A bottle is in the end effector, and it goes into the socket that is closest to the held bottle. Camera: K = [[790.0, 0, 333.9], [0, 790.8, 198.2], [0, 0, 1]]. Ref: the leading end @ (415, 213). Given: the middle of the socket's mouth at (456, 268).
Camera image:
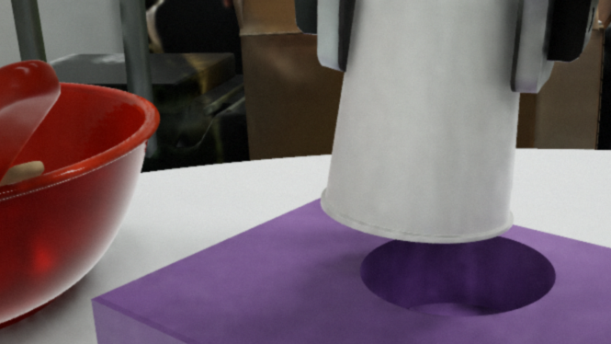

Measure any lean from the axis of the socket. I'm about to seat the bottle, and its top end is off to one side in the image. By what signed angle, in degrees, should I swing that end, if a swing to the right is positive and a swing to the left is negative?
-5°
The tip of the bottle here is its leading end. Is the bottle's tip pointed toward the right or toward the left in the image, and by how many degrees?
Toward the left, 5°
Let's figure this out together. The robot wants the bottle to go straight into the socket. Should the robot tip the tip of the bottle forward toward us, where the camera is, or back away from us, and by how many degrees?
Back away from us, 4 degrees.
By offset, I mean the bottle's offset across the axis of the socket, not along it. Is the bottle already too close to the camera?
Yes
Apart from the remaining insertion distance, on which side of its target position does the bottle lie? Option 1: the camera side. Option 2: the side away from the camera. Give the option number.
1
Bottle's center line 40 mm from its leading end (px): (434, 43)
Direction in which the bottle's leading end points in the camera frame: [-0.07, 0.95, 0.29]
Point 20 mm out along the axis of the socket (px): (458, 192)
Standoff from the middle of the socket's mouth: 15.2 mm
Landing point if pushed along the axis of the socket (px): (415, 270)
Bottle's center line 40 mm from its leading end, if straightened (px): (417, 44)
